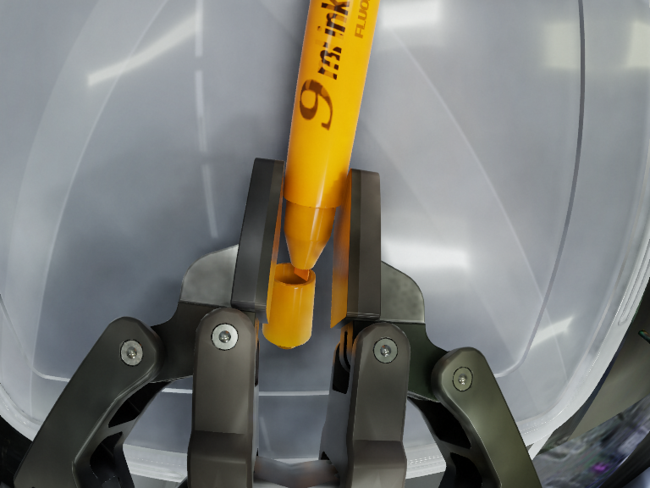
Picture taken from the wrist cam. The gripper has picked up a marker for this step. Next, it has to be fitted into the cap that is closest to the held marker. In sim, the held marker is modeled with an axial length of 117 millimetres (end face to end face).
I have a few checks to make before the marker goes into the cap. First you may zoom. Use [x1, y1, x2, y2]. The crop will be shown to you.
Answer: [210, 180, 380, 350]
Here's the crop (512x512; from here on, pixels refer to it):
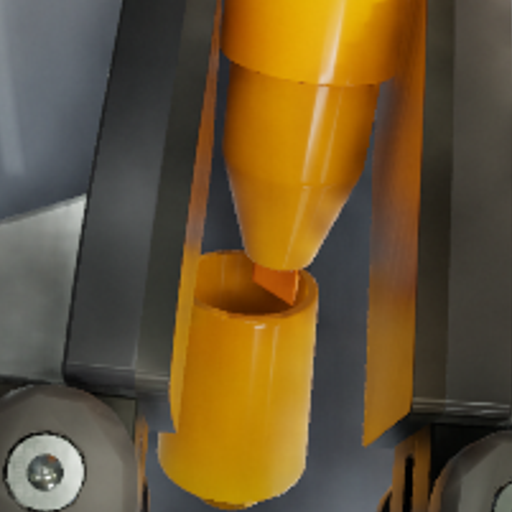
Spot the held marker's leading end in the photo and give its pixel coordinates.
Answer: [278, 298]
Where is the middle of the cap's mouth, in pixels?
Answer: [247, 283]
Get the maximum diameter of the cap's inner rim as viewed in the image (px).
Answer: 123
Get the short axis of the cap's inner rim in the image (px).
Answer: 61
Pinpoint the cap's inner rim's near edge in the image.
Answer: [242, 315]
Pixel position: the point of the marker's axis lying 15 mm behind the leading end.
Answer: [297, 166]
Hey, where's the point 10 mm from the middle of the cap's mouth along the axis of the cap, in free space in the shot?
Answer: [255, 201]
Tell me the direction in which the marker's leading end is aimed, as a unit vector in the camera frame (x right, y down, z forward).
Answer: [-0.16, 0.90, 0.40]
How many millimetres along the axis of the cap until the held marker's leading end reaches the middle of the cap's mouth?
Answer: 2 mm
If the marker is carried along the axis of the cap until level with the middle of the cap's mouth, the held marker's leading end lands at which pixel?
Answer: [276, 316]
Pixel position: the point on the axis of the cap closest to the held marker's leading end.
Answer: [248, 265]
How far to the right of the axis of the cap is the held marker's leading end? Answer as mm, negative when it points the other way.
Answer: 3
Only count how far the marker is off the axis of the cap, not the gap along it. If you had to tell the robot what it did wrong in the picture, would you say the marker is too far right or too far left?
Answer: I'd say it's too far right.
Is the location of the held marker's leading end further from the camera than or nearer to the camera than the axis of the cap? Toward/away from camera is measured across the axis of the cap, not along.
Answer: Nearer
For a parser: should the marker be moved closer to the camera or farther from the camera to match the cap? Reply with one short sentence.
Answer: It should be moved farther from the camera.
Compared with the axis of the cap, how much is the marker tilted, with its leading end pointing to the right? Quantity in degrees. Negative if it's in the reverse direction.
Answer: -1.6
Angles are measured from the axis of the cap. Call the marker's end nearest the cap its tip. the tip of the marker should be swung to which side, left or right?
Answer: right
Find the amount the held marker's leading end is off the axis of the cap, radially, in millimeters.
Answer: 7
